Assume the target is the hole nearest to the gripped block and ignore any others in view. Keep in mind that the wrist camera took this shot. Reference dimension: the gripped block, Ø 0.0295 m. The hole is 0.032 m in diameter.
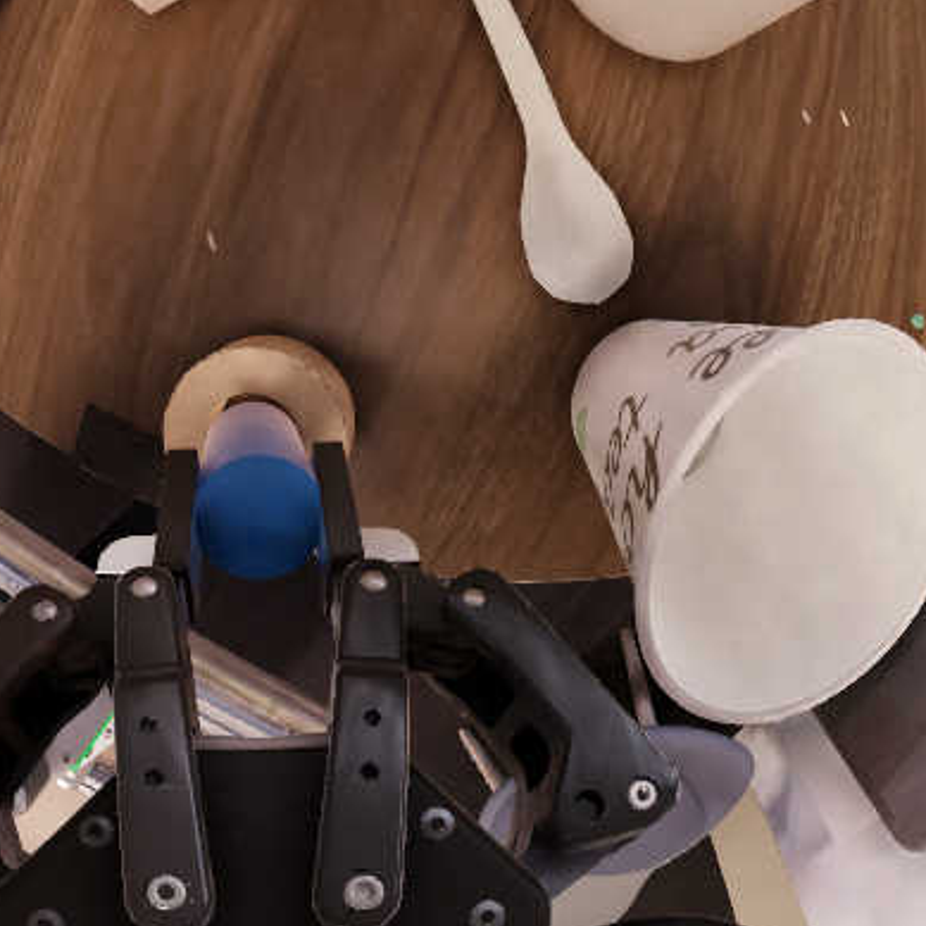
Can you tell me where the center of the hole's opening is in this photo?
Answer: (252, 442)

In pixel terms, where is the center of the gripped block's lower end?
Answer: (252, 448)

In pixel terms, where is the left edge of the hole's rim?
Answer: (204, 438)

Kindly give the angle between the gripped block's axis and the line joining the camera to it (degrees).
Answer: 15.4°

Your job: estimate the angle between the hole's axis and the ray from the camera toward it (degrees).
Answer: 22.2°

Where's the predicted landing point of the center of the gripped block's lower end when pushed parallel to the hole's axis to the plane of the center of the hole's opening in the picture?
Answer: (257, 442)

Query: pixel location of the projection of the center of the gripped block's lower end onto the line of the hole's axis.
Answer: (247, 448)

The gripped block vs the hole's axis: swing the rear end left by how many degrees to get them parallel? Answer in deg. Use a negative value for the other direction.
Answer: 14.6

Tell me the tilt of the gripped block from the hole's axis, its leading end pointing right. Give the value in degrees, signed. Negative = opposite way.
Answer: -14.6

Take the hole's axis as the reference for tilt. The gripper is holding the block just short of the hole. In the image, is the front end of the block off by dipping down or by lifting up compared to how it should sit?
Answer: down

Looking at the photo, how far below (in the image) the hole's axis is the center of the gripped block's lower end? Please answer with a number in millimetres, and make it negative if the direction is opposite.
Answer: -0.1
